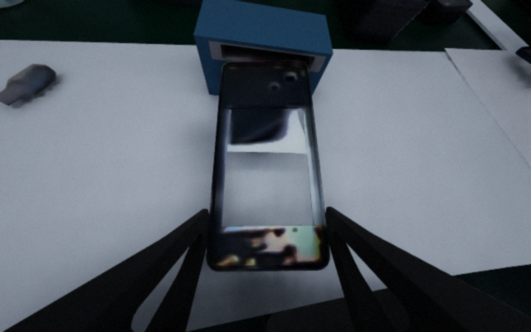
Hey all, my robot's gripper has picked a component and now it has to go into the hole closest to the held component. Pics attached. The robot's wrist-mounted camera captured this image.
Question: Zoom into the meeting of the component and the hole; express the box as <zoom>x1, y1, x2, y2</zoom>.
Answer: <zoom>120, 0, 450, 330</zoom>
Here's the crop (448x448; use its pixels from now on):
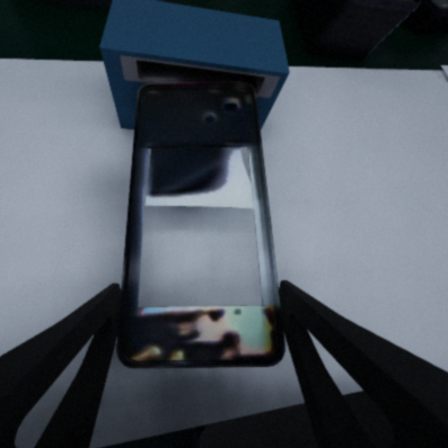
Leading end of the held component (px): (196, 86)
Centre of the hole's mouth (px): (201, 78)
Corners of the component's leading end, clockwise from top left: (144, 82), (248, 80), (246, 89), (146, 91)
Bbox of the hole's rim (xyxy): [136, 59, 265, 94]
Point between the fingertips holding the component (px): (200, 291)
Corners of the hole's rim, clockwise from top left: (136, 59), (265, 77), (258, 94), (138, 79)
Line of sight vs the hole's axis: 34.9 degrees
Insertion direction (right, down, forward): [0.02, -0.93, 0.37]
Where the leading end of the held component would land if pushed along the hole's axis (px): (196, 83)
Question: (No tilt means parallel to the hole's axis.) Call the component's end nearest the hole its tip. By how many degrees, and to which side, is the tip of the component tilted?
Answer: 1.8° to the left
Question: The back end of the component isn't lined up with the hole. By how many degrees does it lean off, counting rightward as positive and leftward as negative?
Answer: +1.8°
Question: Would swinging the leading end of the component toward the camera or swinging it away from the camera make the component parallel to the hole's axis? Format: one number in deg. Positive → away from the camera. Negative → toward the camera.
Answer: 4.3
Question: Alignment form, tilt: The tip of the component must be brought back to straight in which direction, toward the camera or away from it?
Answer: The tip must be brought back 4.3° away from the camera.
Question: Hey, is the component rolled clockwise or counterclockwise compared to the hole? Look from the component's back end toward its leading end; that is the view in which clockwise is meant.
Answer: Counterclockwise
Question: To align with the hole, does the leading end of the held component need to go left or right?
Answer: Right
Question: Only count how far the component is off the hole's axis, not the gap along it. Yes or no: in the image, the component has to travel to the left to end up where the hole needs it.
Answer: No
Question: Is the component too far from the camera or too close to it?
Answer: Too far from the camera, by 4 mm.
